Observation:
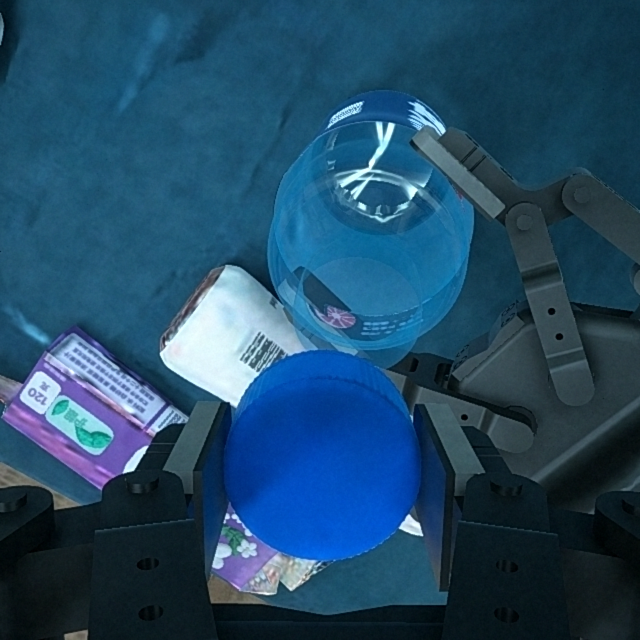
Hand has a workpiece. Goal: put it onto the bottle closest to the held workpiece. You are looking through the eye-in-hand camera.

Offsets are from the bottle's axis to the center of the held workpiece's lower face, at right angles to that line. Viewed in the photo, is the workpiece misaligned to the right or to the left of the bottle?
Left
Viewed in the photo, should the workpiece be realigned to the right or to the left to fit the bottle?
Right
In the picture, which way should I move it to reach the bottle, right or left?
right
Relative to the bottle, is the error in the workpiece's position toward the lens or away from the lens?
Away from the lens
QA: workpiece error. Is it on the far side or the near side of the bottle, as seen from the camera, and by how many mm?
Far side, 14.4 mm
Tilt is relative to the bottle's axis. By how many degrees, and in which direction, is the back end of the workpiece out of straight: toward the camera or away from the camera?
13°, toward the camera
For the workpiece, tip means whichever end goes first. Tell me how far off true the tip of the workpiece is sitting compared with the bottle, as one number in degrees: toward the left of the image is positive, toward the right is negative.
5°
